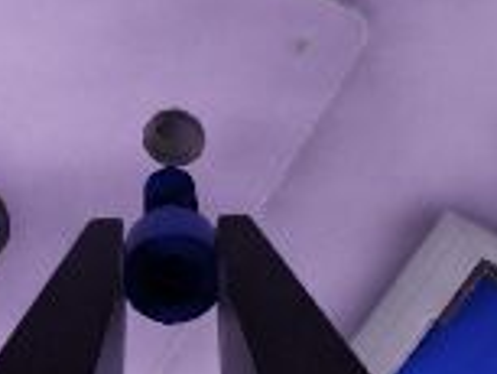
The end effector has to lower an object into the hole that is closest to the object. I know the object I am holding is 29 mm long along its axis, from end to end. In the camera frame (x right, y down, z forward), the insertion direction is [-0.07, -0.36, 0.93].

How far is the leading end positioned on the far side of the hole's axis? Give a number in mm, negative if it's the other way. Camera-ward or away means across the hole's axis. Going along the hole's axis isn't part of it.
-4
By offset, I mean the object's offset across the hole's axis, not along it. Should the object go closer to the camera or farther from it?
Farther
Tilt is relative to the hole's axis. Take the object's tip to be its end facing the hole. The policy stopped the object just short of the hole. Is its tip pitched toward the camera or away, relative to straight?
Its tip is pitched away from the camera.
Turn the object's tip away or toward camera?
toward
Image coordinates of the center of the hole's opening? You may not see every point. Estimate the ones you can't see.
[174, 138]
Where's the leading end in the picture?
[170, 188]
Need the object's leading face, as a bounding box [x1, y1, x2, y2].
[144, 164, 195, 212]
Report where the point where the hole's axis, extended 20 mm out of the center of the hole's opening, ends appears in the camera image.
[175, 181]
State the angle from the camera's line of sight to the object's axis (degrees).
23.3 degrees
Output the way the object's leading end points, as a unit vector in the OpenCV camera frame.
[-0.06, -0.31, 0.95]
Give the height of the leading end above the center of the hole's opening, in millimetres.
30 mm
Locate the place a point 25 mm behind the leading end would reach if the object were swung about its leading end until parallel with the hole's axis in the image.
[171, 275]
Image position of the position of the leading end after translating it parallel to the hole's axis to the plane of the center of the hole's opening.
[168, 122]
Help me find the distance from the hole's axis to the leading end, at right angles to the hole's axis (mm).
4 mm
